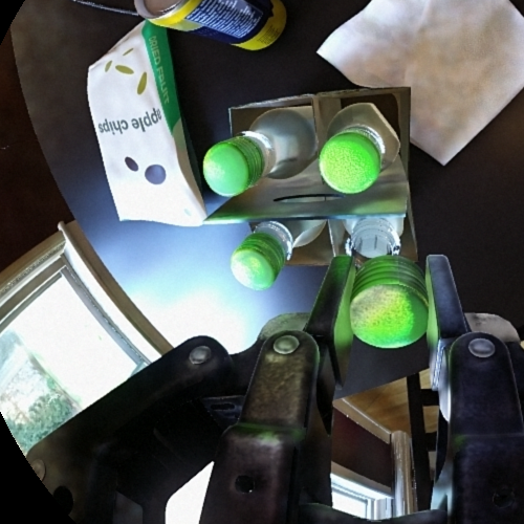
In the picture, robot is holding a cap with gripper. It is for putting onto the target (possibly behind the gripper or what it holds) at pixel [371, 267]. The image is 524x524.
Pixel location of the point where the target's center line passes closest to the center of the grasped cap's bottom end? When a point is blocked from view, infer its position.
[367, 316]

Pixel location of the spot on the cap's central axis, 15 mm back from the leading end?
[389, 314]

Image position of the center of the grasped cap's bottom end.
[389, 287]

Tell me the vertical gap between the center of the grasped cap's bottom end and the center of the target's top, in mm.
35.1 mm

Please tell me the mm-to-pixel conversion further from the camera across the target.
1.8

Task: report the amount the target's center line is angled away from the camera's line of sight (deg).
32°

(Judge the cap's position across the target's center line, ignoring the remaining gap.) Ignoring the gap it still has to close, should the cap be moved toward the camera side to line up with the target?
No

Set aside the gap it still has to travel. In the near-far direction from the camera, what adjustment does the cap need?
Move it farther from the camera.

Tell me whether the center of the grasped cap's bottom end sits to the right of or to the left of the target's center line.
Right

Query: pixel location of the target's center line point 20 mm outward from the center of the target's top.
[369, 292]

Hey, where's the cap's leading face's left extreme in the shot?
[351, 285]

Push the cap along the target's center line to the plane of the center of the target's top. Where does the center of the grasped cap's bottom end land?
[388, 241]
